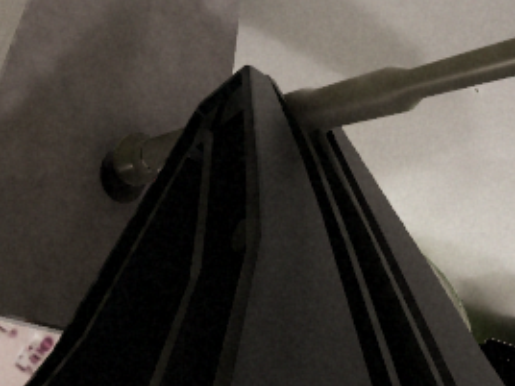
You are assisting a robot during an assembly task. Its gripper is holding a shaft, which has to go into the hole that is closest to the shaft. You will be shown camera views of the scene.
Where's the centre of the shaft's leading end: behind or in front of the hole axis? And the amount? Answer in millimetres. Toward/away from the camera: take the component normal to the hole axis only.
0.0 mm

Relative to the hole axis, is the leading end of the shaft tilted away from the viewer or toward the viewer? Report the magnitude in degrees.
Away, 10 degrees

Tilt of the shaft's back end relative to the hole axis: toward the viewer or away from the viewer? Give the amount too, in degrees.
Toward, 10 degrees
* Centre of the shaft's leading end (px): x=134, y=159
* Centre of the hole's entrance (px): x=124, y=174
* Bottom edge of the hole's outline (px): x=130, y=202
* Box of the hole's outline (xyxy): [100, 146, 146, 203]
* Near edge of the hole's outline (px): x=100, y=180

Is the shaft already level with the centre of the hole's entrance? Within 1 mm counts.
No
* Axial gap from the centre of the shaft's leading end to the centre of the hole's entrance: 5.5 mm
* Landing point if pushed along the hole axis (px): x=121, y=163
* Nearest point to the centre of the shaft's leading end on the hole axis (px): x=137, y=170
